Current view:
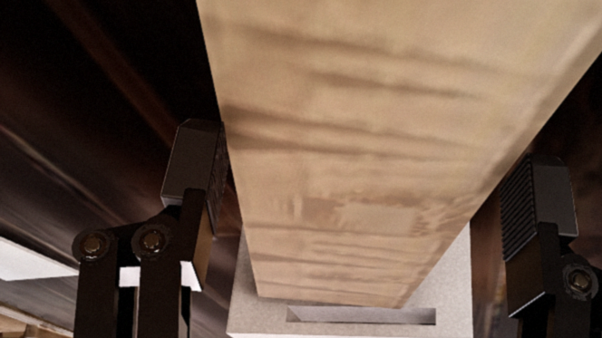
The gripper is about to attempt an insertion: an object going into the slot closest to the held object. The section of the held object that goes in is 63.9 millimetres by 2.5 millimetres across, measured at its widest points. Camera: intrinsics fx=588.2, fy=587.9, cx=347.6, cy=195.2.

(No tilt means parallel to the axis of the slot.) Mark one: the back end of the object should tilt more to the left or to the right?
left

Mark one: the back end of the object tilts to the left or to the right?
right

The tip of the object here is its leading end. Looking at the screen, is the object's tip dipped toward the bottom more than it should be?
No

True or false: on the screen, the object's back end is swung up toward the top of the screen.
False

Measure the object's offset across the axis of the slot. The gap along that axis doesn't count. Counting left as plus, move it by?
-11.7 mm

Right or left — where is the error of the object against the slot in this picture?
Left

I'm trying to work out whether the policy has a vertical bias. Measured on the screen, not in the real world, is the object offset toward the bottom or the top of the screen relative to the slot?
Top

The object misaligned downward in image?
No

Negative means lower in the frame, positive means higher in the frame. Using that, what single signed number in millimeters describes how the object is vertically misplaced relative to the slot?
+4.6 mm
